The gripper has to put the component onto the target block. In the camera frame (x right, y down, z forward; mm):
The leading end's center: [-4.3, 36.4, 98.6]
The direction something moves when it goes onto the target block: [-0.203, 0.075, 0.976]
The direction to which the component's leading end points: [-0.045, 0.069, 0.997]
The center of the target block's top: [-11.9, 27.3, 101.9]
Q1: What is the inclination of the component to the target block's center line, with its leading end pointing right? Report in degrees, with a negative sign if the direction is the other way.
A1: +9

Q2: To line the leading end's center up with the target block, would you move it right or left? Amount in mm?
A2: Left, 7.0 mm

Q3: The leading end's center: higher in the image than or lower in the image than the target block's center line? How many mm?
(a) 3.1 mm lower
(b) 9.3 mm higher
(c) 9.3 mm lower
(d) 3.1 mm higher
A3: c

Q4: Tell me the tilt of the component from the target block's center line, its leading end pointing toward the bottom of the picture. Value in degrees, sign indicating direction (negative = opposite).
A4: 0
